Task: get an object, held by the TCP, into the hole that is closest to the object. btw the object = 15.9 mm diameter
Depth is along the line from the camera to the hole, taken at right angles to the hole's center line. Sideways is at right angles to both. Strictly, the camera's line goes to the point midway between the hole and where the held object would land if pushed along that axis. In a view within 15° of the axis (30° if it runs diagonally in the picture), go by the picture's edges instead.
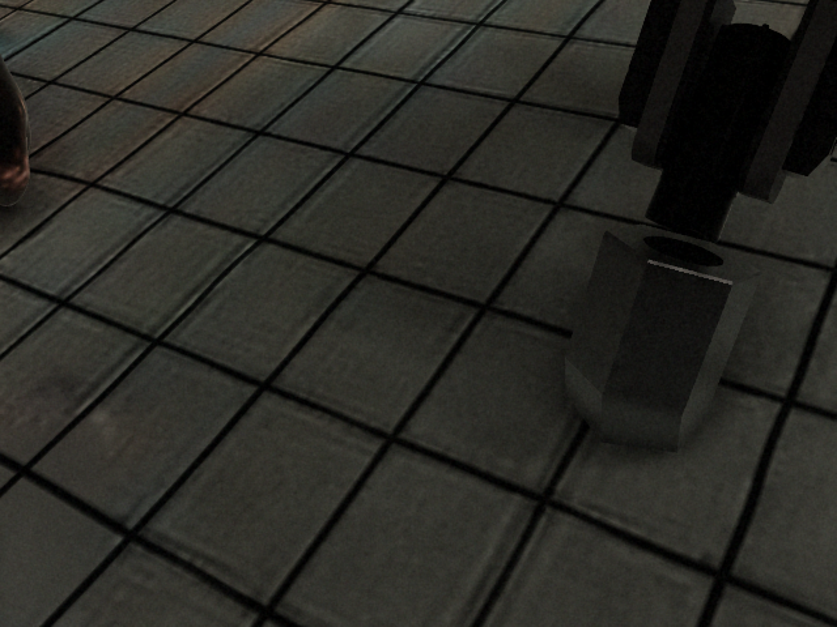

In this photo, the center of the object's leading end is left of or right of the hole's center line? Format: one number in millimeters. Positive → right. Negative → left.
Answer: -2.0
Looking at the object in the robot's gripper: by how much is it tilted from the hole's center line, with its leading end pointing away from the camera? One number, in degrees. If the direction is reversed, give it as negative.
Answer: -18
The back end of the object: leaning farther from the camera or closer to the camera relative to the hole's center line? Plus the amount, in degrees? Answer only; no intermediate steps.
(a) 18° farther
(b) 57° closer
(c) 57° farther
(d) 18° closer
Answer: a
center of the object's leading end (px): (680, 228)
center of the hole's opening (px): (683, 250)
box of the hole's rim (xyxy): [643, 235, 723, 266]
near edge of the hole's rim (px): (680, 260)
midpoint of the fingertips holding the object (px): (716, 146)
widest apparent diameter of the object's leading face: 79 px
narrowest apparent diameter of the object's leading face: 8 px
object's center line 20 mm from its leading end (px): (717, 137)
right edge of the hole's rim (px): (723, 262)
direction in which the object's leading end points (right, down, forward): [-0.35, 0.93, 0.10]
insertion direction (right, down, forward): [-0.21, 0.90, 0.38]
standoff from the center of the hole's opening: 3.5 mm
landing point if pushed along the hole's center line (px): (674, 244)
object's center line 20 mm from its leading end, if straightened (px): (713, 134)
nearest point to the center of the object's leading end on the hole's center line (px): (689, 234)
